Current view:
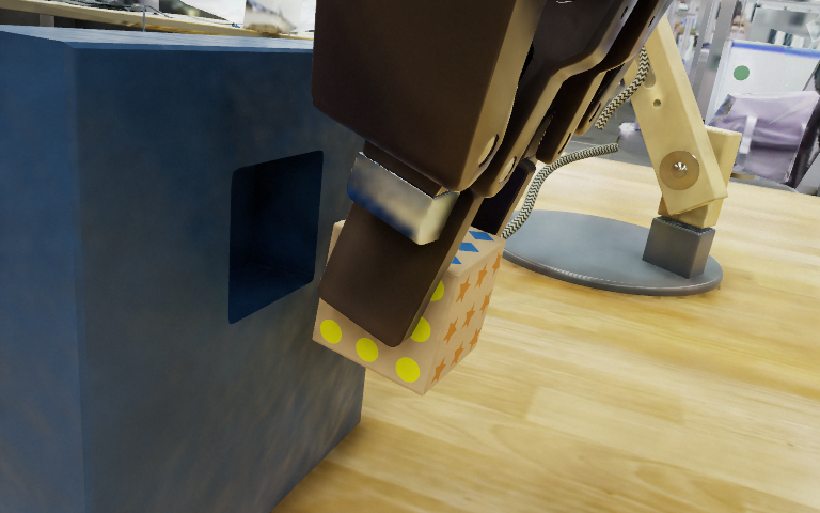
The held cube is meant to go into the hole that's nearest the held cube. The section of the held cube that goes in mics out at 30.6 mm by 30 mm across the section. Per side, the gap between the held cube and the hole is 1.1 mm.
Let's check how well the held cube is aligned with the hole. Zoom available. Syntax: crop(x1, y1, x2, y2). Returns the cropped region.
crop(170, 20, 620, 470)
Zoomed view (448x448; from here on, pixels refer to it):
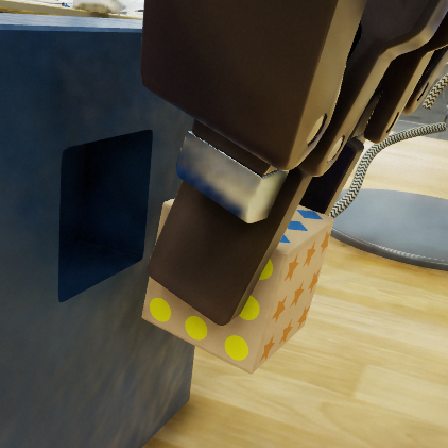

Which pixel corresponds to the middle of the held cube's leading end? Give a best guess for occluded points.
[183, 243]

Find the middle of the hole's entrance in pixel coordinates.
[108, 211]

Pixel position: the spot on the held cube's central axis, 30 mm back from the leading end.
[294, 293]

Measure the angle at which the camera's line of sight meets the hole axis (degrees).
58.2°

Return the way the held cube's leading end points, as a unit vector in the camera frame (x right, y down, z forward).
[-0.85, -0.37, 0.36]

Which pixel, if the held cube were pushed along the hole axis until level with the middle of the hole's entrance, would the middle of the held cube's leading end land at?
[151, 234]

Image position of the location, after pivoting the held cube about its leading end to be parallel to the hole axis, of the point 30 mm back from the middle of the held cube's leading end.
[301, 275]

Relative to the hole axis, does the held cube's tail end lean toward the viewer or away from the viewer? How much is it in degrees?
toward, 0.7°

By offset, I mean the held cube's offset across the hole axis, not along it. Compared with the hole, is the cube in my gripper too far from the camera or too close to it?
It's too far from the camera.

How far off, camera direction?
21.9 mm too far from the camera.

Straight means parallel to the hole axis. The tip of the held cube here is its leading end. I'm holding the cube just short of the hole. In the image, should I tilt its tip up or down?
Down

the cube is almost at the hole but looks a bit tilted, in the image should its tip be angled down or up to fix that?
its tip should be angled down.

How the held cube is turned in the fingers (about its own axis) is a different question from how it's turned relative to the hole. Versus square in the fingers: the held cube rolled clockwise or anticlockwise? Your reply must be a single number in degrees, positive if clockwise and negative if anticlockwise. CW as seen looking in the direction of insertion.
-0.2

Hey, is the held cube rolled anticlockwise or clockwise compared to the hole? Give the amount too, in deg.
anticlockwise, 0.9°

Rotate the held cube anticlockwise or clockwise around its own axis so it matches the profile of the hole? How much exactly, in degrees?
clockwise, 0.9°
